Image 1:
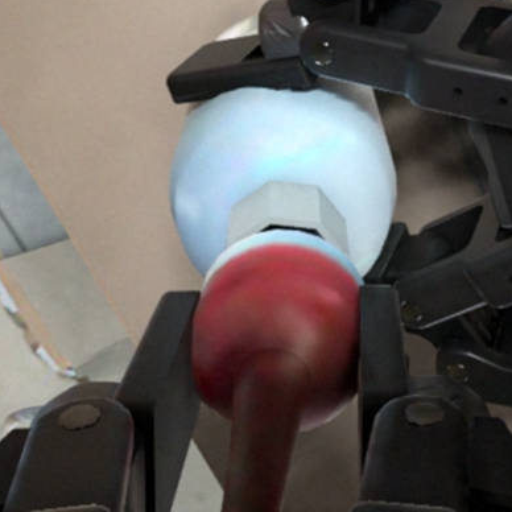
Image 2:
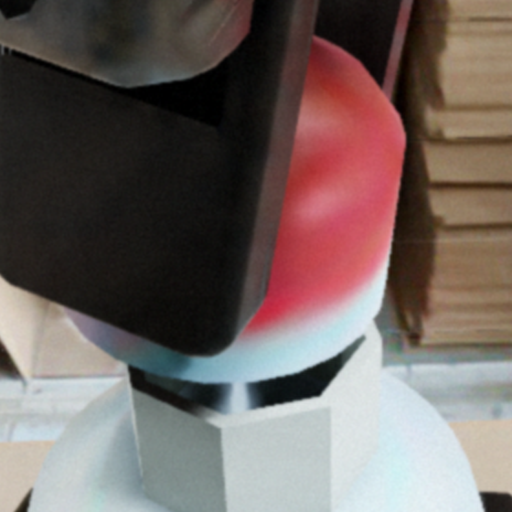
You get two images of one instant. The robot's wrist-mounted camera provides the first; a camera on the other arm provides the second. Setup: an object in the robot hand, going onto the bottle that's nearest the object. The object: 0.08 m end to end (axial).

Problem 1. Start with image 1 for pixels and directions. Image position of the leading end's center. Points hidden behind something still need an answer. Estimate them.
(284, 304)
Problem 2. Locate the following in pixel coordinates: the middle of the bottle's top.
(284, 275)
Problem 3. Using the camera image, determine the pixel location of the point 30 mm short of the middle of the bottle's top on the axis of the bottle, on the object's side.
(284, 381)
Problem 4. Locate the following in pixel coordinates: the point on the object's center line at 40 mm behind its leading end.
(262, 453)
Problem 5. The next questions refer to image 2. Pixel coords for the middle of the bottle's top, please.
(247, 326)
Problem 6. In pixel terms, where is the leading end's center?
(225, 270)
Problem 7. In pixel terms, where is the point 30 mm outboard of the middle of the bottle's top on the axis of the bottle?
(232, 55)
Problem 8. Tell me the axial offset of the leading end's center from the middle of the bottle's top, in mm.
6.4 mm
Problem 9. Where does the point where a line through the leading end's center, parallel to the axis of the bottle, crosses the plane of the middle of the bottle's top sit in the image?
(228, 321)
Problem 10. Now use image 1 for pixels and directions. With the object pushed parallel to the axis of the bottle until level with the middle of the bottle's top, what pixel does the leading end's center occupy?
(284, 285)
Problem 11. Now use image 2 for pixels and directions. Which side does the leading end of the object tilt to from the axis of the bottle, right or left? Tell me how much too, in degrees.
left, 6.1°
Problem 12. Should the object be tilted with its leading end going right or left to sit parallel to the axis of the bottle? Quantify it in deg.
right, 6.1°
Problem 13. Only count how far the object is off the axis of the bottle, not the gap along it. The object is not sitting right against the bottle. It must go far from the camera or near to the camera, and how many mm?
Near to the camera, by 1.0 mm.
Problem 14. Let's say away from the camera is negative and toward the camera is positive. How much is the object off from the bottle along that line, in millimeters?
-1.0 mm
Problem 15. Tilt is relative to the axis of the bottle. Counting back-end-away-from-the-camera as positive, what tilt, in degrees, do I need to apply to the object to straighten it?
-2.0 degrees
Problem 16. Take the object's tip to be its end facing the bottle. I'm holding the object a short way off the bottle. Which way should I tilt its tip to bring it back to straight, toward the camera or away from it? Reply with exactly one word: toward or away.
away
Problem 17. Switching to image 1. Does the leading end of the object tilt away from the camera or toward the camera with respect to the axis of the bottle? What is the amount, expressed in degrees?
away, 4.5°
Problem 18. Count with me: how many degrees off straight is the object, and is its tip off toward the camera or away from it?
4.5 degrees, away from the camera.
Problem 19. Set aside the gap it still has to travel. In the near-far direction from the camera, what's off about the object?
It's too far from the camera.
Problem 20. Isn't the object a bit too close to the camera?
No
